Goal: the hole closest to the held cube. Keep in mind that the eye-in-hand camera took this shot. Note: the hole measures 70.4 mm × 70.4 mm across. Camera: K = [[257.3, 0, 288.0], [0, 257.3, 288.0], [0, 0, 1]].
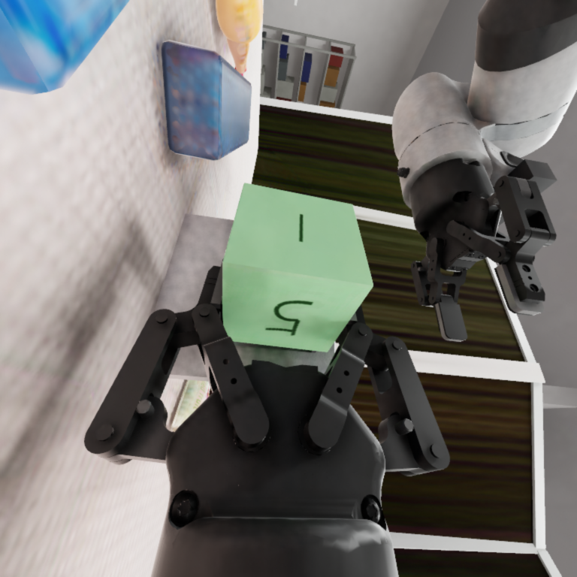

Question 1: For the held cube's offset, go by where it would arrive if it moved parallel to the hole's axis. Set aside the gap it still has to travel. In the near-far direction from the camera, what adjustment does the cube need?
Move it farther from the camera.
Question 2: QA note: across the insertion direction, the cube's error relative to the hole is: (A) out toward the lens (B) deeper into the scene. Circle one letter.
A
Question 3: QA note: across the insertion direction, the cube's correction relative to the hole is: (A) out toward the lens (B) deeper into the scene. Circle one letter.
B
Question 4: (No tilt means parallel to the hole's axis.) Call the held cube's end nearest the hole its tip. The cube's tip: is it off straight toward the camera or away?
Toward, by 13.8°.
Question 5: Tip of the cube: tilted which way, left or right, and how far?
1.6° to the left
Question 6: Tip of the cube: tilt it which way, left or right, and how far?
1.6° to the right
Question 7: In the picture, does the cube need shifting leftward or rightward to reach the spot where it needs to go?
It needs shifting leftward.
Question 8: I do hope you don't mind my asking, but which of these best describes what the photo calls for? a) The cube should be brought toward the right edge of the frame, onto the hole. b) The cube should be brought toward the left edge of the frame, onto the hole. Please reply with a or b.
b
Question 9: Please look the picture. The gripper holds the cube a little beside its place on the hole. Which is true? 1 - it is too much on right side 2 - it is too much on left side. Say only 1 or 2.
1
